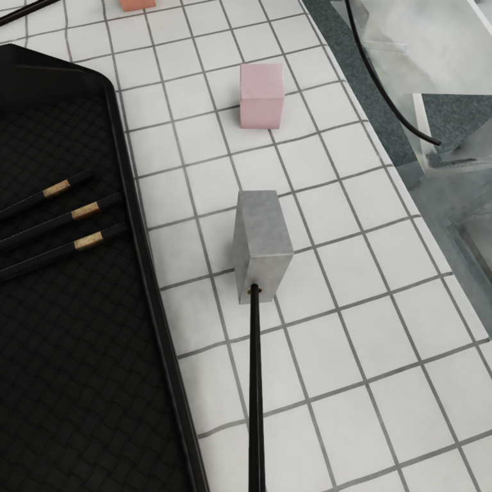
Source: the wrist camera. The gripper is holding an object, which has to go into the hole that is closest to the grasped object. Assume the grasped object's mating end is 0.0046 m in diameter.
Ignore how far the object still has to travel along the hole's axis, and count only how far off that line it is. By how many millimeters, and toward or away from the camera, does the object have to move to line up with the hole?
9 mm away from the camera.
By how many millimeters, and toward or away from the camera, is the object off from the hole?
9 mm toward the camera.
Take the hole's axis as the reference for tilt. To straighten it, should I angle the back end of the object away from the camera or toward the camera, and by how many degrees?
Away from the camera, 5 degrees
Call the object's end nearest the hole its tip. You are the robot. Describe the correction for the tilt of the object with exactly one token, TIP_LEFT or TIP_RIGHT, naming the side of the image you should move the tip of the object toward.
TIP_LEFT
